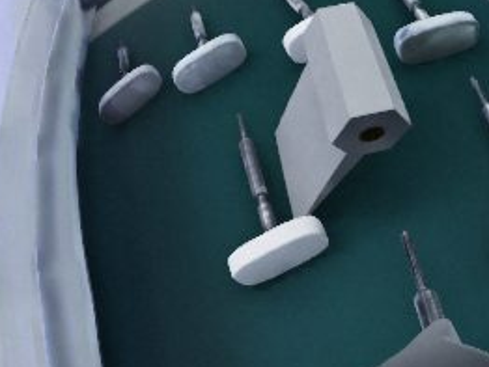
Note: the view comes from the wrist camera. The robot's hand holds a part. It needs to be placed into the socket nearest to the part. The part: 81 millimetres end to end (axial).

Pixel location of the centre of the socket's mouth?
[371, 134]
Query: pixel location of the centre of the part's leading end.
[404, 232]
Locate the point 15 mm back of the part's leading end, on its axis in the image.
[420, 281]
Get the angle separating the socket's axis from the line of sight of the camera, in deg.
57
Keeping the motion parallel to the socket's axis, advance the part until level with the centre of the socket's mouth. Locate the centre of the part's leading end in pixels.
[373, 140]
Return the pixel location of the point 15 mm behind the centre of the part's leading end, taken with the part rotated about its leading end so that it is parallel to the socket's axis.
[421, 284]
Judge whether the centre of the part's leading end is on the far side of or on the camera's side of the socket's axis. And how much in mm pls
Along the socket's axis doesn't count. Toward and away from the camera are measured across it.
3.5 mm to the far side
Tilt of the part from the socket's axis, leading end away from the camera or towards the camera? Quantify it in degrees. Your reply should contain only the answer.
12° away
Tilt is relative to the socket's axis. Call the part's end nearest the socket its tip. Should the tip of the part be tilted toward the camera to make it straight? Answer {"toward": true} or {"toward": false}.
{"toward": true}
